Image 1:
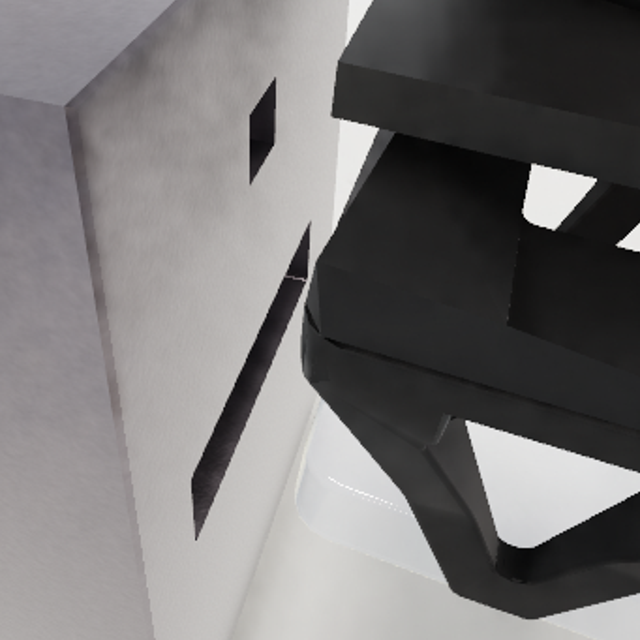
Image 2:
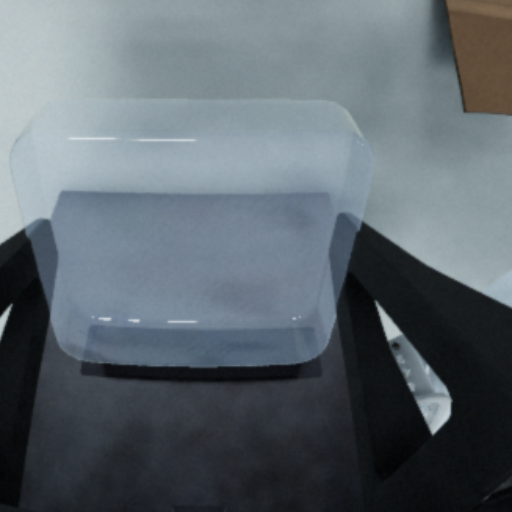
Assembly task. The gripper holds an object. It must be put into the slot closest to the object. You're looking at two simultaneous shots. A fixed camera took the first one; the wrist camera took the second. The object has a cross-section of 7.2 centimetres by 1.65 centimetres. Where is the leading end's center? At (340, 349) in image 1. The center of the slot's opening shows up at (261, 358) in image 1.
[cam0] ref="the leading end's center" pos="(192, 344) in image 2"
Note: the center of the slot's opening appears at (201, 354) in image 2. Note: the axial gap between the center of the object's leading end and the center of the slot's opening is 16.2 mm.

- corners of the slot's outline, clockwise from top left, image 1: (311, 217), (307, 278), (195, 544), (190, 479)
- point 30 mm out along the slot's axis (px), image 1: (401, 394)
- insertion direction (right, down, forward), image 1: [-0.95, -0.19, 0.24]
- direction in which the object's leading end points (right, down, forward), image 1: [-0.94, -0.28, 0.18]
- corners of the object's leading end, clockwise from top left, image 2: (85, 318), (301, 320), (310, 364), (74, 362)
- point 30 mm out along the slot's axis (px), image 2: (201, 301)
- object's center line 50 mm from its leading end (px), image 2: (191, 206)
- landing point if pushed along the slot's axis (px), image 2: (193, 370)
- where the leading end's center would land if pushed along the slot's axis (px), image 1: (265, 331)

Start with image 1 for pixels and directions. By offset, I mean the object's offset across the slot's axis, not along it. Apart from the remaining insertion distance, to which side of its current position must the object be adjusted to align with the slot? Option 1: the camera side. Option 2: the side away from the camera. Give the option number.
2

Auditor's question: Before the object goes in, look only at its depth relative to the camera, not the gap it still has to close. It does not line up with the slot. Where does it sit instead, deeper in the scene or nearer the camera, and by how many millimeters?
Nearer the camera, 2.7 mm

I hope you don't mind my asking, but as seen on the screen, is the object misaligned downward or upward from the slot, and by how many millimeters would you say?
Upward, 5.7 mm

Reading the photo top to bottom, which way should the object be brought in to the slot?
Toward the bottom

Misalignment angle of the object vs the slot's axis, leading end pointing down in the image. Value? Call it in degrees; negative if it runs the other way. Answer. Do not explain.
-4

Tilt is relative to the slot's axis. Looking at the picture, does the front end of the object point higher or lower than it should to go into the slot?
higher

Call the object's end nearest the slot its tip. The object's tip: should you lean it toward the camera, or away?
away

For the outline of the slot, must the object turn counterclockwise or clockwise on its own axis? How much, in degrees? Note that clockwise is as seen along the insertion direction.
clockwise, 1°

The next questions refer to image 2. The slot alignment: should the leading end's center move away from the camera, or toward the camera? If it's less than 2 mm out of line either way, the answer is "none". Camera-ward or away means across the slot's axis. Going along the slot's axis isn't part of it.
away

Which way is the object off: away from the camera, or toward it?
toward
